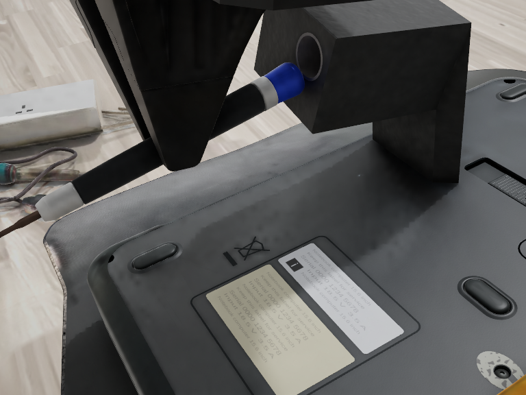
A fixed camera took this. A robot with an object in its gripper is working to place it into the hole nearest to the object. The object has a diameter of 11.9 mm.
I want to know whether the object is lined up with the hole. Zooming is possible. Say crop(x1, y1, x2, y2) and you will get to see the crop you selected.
crop(180, 20, 340, 180)
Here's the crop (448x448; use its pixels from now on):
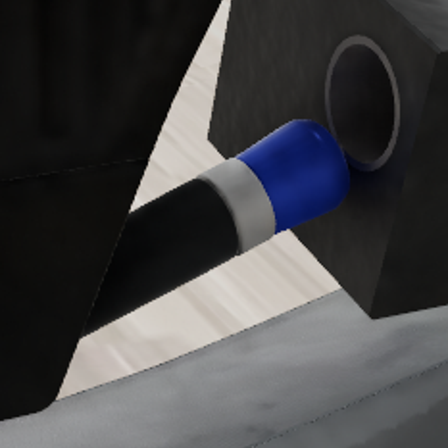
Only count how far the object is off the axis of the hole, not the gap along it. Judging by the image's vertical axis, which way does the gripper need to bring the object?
Up
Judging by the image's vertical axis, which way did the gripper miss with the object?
Down
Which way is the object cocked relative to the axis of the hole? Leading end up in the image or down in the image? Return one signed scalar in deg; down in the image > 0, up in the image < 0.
-18
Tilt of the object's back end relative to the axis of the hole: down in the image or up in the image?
down
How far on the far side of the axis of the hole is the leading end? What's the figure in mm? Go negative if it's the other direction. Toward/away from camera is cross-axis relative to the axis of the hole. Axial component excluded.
5
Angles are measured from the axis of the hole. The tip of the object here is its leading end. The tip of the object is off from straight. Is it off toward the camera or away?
toward
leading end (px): [328, 157]
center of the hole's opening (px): [361, 104]
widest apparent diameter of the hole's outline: 119 px
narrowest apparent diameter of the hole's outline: 65 px
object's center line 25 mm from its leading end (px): [156, 248]
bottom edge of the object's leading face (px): [346, 199]
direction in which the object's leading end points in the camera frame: [0.83, -0.49, 0.28]
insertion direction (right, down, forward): [0.86, -0.21, 0.46]
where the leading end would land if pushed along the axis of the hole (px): [346, 154]
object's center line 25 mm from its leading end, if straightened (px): [146, 183]
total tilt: 19°
